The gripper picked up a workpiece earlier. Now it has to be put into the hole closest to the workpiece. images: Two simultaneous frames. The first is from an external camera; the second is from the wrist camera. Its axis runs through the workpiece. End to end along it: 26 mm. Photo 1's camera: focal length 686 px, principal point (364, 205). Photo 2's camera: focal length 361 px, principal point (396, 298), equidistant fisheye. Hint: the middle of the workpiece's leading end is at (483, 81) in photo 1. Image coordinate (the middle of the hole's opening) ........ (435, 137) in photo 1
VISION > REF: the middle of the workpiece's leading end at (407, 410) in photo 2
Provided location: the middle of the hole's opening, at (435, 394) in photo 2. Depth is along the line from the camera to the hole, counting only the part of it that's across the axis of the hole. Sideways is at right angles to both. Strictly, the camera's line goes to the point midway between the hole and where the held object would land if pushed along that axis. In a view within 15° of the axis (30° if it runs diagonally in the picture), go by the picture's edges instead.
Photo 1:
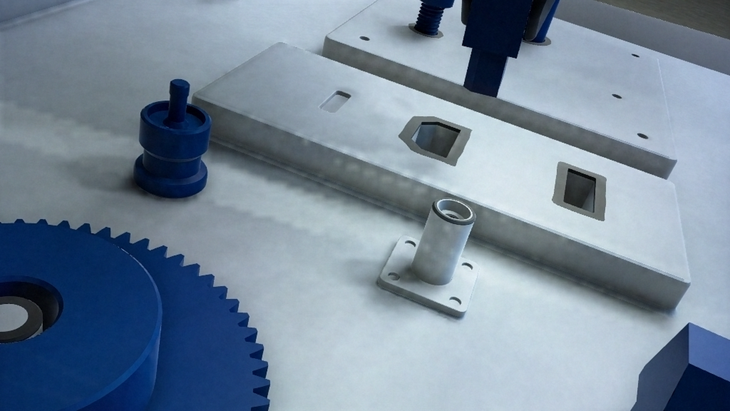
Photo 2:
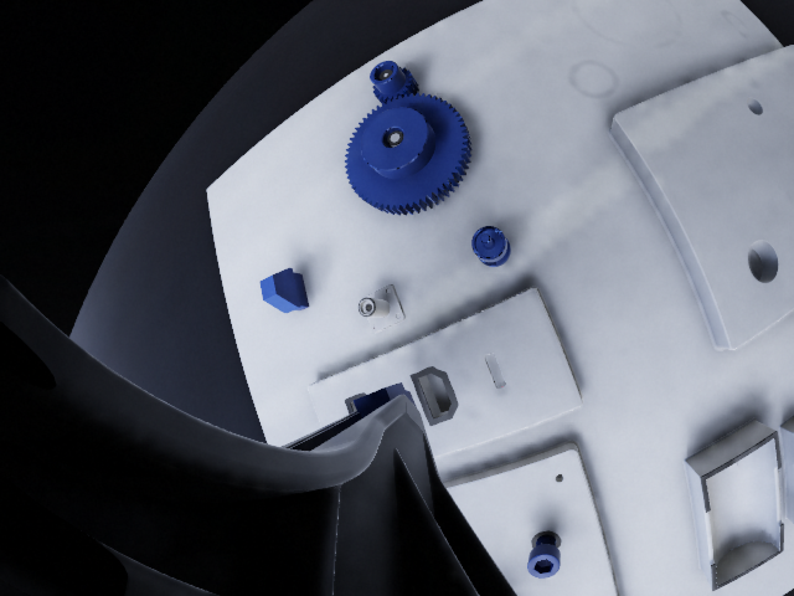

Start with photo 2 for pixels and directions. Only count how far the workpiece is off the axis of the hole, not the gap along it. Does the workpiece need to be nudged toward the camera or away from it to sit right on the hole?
Toward it
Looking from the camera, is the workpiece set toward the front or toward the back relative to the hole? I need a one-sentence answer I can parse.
It is set toward the back.
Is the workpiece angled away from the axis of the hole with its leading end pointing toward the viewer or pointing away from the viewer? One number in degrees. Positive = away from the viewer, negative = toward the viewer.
5.2
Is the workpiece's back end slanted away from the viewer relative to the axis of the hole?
No
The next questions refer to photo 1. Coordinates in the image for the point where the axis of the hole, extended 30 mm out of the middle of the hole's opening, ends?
(474, 21)
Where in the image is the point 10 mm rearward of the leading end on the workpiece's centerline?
(494, 40)
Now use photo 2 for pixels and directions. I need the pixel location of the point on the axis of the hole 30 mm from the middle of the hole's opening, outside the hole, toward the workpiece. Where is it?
(408, 410)
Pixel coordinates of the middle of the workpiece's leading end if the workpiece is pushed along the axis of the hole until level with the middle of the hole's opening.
(422, 401)
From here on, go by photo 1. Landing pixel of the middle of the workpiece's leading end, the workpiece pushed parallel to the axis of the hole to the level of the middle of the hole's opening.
(461, 144)
